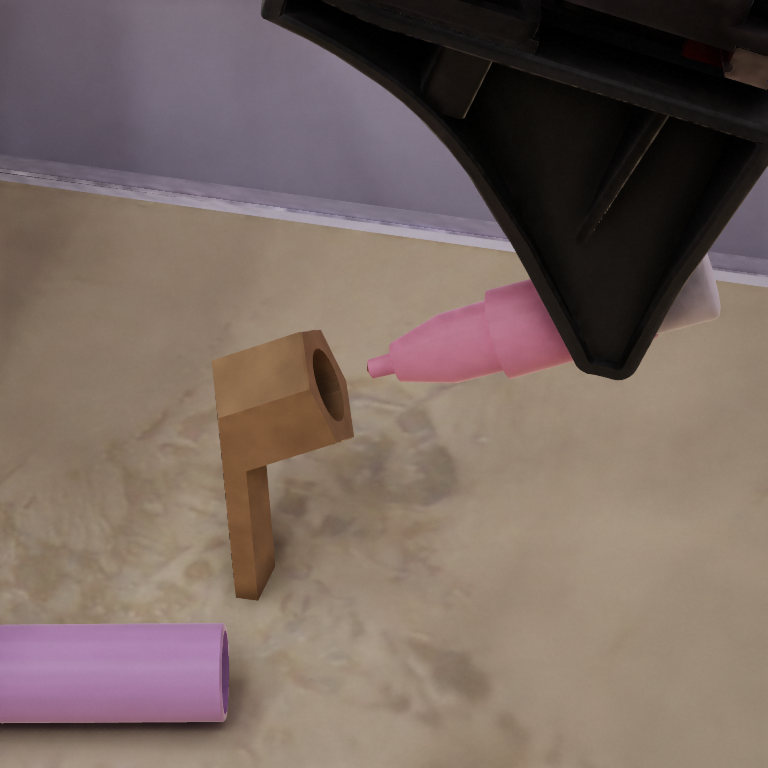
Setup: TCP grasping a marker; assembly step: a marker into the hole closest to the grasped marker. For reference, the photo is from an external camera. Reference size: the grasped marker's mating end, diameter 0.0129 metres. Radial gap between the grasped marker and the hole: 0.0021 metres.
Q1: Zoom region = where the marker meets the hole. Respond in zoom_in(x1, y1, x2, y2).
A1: zoom_in(240, 210, 610, 580)
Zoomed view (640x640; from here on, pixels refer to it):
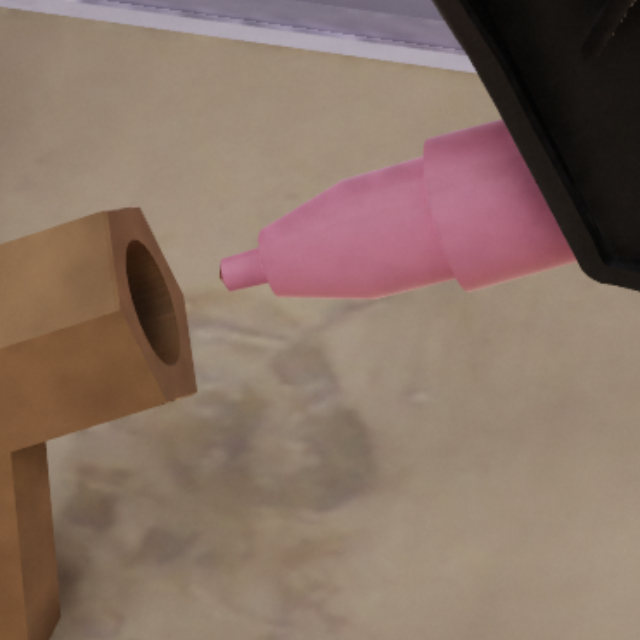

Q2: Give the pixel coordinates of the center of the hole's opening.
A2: [152, 302]

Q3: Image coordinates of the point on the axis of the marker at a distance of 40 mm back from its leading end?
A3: [516, 196]

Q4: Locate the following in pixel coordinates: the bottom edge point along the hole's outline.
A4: [173, 366]

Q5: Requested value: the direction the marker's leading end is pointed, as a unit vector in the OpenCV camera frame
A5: [-0.94, 0.25, 0.24]

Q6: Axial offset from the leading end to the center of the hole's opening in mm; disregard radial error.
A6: 11 mm

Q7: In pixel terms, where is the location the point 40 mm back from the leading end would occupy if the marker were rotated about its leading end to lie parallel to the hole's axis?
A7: [511, 183]

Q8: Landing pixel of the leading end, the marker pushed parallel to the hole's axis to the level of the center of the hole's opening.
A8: [142, 301]

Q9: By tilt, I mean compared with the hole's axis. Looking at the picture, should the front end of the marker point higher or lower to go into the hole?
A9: lower

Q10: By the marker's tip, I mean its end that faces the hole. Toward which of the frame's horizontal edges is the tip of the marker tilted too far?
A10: Toward the top edge

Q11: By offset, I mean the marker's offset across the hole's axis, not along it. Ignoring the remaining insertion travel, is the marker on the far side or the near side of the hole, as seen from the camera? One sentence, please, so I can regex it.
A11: It is on the near side.

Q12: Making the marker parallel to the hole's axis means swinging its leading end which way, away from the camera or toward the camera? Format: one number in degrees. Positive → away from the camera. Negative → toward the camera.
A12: +1

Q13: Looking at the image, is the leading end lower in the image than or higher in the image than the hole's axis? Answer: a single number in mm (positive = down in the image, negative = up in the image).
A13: -1

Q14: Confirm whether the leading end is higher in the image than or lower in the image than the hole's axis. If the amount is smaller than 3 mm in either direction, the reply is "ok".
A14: ok
